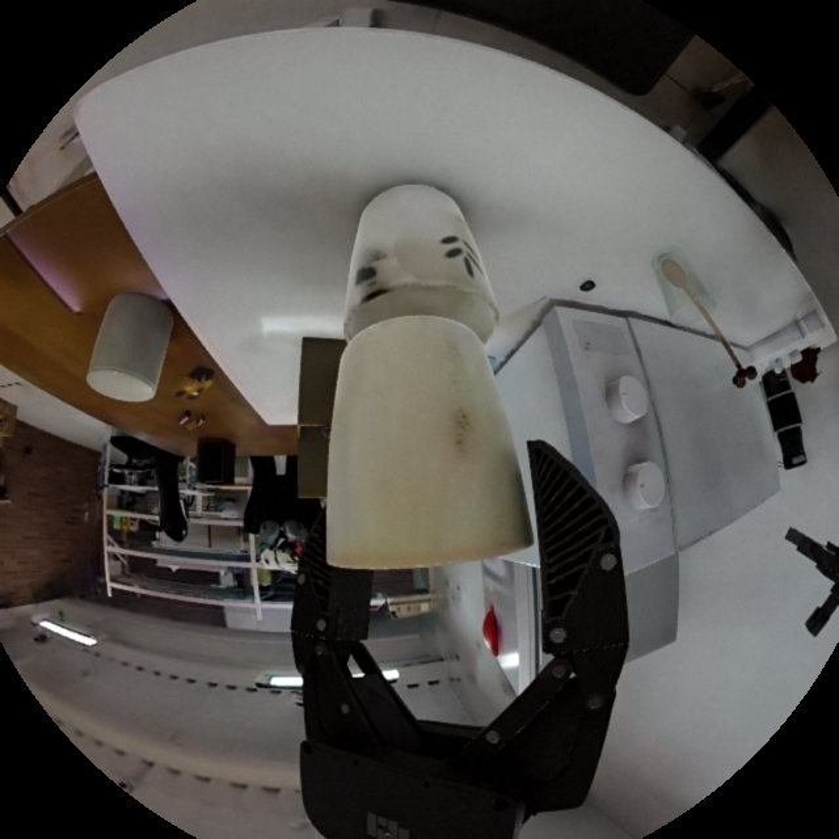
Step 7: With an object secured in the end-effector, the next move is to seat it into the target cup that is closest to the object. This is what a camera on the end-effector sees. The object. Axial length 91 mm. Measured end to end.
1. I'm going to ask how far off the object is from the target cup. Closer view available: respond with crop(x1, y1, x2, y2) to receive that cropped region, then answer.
crop(200, 70, 680, 550)
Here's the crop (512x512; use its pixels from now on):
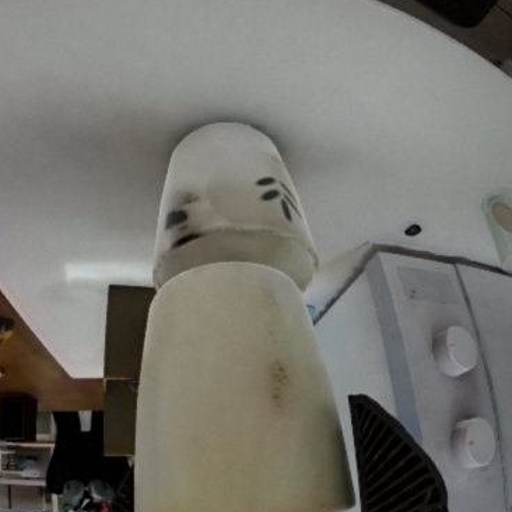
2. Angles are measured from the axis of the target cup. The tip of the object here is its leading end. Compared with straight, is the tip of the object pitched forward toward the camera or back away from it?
The tip is pitched back away from the camera.
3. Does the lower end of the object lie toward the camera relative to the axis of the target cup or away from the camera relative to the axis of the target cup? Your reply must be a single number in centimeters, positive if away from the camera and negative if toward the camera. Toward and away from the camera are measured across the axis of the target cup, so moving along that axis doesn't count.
-0.81
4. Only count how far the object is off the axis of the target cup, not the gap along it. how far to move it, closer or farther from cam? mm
farther, 8.1 mm
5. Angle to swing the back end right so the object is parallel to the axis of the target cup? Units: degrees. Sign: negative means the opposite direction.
-1
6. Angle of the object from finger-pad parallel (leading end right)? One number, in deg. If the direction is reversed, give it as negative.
1
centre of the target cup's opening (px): [236, 280]
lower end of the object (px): [226, 304]
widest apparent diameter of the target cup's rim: 157 px
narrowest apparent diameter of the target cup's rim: 83 px
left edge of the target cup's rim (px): [159, 288]
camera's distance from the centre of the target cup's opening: 17.2 cm
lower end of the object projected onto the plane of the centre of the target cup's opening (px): [223, 272]
